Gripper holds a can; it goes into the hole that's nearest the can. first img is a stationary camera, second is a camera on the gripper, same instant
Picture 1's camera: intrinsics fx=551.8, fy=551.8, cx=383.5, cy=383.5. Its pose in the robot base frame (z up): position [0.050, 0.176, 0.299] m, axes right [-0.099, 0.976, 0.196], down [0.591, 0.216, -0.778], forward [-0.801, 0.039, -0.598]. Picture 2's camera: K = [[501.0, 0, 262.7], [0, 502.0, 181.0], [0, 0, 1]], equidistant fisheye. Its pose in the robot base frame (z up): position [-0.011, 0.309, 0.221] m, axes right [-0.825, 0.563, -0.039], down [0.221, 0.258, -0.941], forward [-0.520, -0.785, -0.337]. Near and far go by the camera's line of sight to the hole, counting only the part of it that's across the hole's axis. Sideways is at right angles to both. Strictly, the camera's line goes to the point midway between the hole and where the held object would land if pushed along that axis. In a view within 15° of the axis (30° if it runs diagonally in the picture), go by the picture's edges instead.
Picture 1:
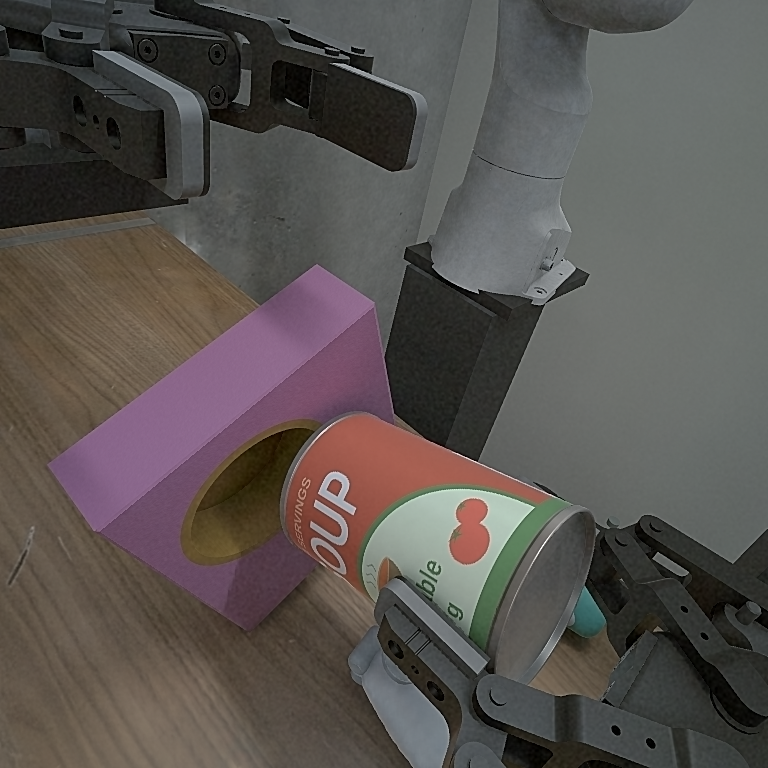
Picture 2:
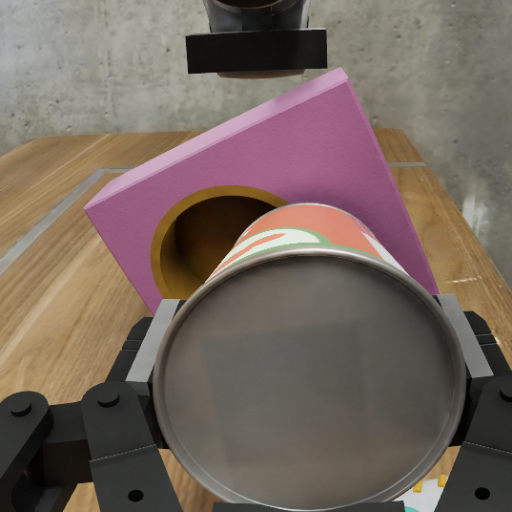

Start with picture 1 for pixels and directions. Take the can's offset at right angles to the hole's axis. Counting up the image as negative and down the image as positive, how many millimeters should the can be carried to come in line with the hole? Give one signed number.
+25.8 mm
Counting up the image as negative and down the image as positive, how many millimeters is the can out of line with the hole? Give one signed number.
-25.8 mm
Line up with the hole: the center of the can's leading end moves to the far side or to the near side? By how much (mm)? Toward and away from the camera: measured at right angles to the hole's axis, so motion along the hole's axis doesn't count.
Near side, 15.8 mm
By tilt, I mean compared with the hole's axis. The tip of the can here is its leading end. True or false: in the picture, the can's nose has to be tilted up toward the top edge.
True
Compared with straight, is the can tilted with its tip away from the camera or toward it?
It's tilted with its tip away from the camera.
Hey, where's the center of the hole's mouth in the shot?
(263, 493)
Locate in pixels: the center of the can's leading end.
(339, 481)
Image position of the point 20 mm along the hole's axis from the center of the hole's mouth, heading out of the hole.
(293, 524)
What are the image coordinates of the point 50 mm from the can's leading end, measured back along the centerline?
(428, 532)
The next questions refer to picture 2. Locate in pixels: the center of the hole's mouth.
(235, 268)
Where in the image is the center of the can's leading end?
(307, 284)
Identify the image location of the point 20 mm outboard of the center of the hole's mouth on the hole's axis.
(230, 293)
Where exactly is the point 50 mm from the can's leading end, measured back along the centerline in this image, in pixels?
(308, 325)
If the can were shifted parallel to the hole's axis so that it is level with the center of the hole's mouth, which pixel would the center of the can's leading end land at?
(306, 267)
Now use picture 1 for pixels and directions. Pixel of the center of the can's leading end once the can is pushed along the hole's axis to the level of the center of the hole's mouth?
(318, 462)
